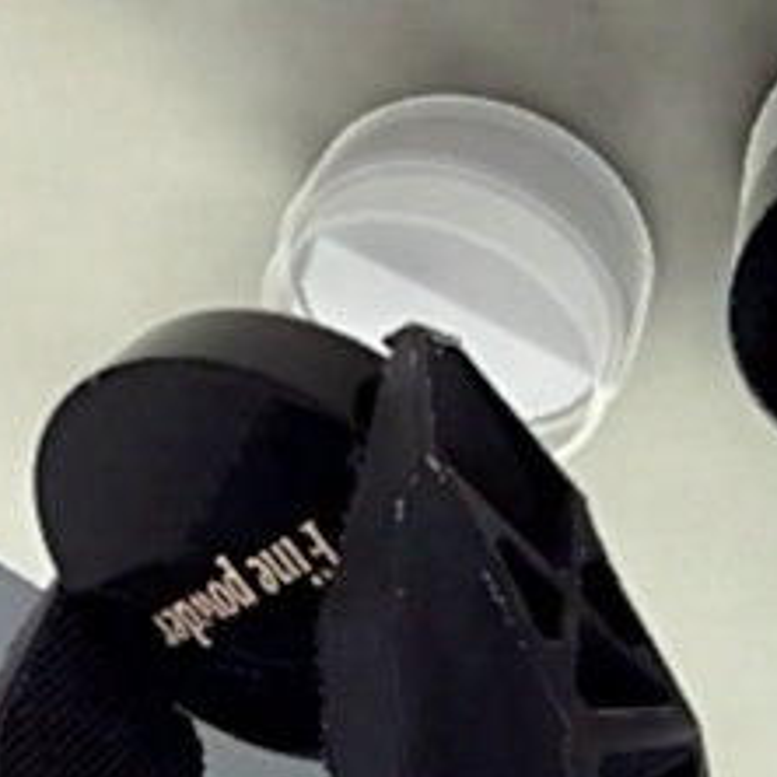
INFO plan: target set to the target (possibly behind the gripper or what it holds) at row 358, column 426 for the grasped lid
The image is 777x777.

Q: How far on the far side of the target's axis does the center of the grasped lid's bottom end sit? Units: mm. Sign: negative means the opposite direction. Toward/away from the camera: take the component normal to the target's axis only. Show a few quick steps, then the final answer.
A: Leading end at [289, 525], target at [426, 358]
Gap along the axis ≈ 33.0 mm
Pushed straight on, it lands at [400, 318]
Its miss has a component of 23.8 px closer to the camera
Scale that way ≈ 5.0 px/mm
Offset = 23.8 / 5.0 = 4.8 mm
Answer: -4.8
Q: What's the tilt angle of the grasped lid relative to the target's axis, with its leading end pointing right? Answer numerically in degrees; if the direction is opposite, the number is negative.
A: +6
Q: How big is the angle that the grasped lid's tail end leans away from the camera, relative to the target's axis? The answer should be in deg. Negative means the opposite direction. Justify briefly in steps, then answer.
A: If it were straight, the grasped lid would be seen about 63° from end-on
It's seen about 47° from end-on
Its tail end leans 63 - 47 = 16° closer to the camera, so its leading end points farther from the camera
Answer: -16
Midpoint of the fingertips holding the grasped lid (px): [241, 454]
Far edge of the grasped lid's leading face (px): [219, 647]
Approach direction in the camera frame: [0.46, -0.63, 0.63]
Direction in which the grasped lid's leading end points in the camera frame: [0.48, -0.37, 0.79]
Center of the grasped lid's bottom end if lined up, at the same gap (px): [323, 564]
